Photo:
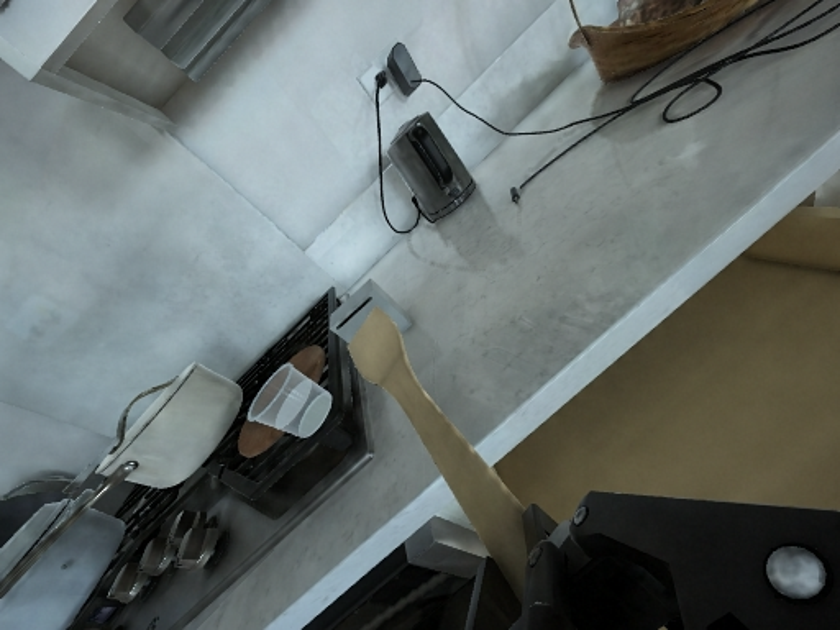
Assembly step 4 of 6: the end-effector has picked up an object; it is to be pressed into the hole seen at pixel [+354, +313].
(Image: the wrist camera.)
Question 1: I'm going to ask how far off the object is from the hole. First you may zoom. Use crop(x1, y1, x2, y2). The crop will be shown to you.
crop(160, 150, 550, 540)
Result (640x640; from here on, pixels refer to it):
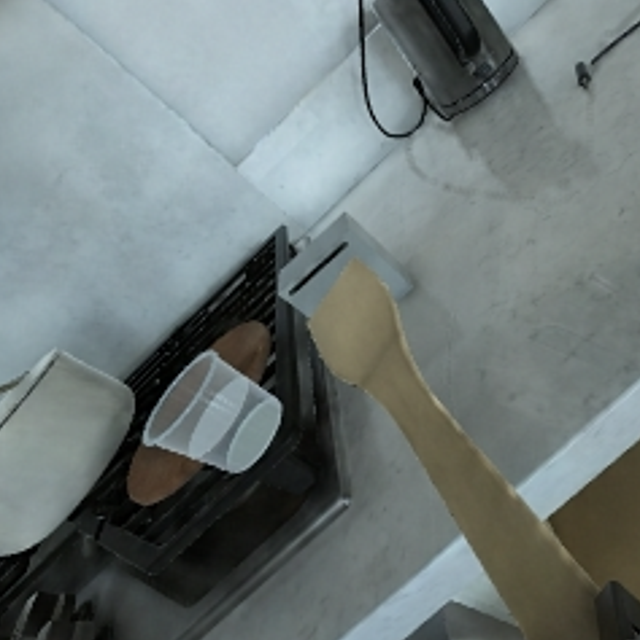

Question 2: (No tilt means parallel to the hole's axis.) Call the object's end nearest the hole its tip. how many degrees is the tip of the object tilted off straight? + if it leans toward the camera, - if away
-5°

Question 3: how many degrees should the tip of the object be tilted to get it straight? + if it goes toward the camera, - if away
+5°

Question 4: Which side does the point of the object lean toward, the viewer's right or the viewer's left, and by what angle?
The viewer's left, 13°

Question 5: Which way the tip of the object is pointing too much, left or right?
It points too much to the left.

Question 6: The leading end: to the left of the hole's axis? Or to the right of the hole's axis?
right

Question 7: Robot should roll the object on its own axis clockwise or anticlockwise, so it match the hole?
clockwise

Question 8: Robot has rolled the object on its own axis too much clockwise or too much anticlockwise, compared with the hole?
anticlockwise

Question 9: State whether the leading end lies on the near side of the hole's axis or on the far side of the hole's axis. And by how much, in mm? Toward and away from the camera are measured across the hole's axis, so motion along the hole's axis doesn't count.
Can't tell exactly from this view: probably between 28.0 mm to the near side and 16.0 mm to the near side. A closer look or another angle would help.
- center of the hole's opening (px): [318, 268]
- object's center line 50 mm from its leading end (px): [353, 320]
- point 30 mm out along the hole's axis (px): [319, 285]
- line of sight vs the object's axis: 28 degrees
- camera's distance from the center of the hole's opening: 39.9 cm
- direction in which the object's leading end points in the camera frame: [-0.45, -0.35, 0.82]
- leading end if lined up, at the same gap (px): [321, 316]
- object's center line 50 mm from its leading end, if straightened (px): [335, 329]
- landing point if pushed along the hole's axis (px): [326, 245]
